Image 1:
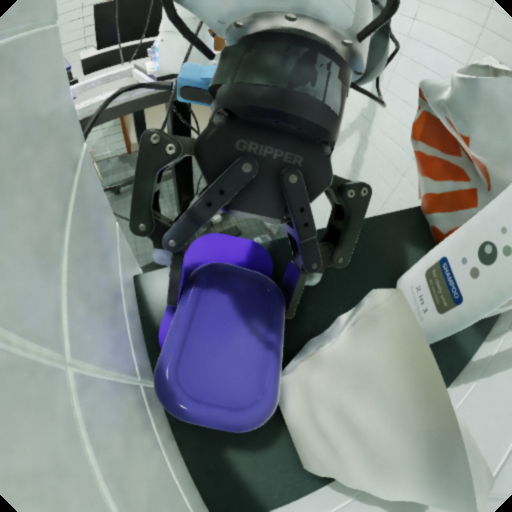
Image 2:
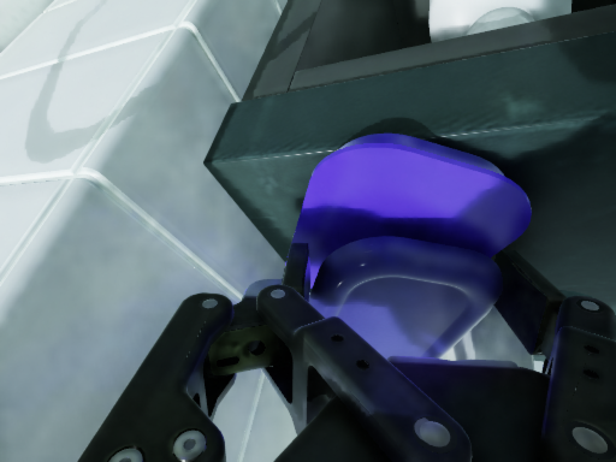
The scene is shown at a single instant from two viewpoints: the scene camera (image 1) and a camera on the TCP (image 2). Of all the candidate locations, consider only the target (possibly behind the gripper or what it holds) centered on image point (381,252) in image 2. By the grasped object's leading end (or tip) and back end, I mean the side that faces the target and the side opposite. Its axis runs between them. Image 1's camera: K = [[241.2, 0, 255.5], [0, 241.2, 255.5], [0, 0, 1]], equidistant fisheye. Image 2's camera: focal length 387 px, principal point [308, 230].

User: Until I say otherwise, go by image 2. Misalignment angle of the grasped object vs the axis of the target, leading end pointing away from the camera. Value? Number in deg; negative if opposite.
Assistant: 12

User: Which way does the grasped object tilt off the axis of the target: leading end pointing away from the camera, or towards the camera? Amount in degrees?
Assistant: 12° away

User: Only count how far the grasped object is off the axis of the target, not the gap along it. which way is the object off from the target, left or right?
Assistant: right

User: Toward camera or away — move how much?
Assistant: 33.1 mm toward the camera.

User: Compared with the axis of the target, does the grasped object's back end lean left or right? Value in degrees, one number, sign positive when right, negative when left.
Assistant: 10

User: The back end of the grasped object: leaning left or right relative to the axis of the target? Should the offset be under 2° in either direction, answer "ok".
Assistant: right
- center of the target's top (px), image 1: [219, 297]
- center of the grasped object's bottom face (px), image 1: [227, 336]
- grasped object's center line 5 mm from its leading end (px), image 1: [229, 333]
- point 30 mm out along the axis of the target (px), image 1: [219, 278]
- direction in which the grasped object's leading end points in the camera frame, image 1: [-0.29, 0.68, 0.67]
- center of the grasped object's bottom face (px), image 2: [380, 325]
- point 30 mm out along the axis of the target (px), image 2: [370, 326]
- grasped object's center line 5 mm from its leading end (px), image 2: [381, 335]
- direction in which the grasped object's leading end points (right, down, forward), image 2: [0.05, -0.72, 0.69]
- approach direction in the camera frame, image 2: [0.21, -0.84, 0.51]
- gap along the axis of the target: 17.4 mm
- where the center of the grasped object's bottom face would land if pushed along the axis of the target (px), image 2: [384, 288]
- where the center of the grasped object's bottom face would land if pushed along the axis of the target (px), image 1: [227, 342]

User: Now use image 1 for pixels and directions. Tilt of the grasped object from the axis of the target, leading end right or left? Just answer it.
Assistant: left

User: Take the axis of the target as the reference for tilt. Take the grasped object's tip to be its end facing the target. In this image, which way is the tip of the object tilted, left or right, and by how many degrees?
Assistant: Left, 9 degrees
